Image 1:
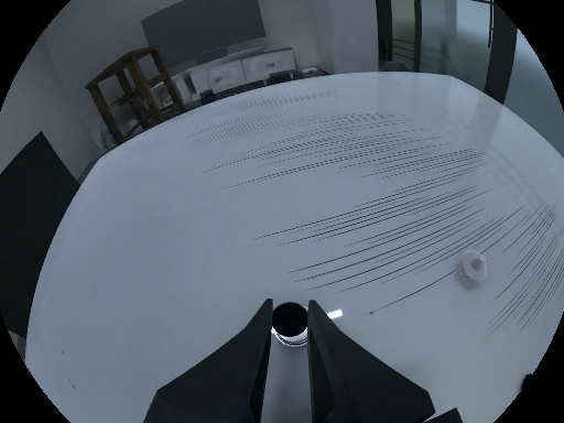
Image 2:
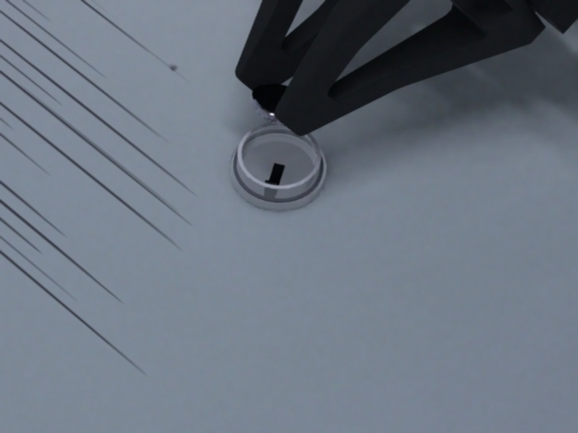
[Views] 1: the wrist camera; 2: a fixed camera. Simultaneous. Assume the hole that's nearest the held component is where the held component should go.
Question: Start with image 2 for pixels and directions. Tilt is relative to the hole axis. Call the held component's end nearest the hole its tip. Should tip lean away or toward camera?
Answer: away

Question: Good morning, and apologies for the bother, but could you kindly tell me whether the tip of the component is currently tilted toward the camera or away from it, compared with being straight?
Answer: Toward

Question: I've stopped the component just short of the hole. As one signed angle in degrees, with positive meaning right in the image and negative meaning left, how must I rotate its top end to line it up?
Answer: -13°

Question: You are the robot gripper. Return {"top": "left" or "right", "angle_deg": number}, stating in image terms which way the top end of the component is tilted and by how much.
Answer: {"top": "right", "angle_deg": 13}

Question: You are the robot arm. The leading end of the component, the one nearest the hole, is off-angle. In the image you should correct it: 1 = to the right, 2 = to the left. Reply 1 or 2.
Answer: 1
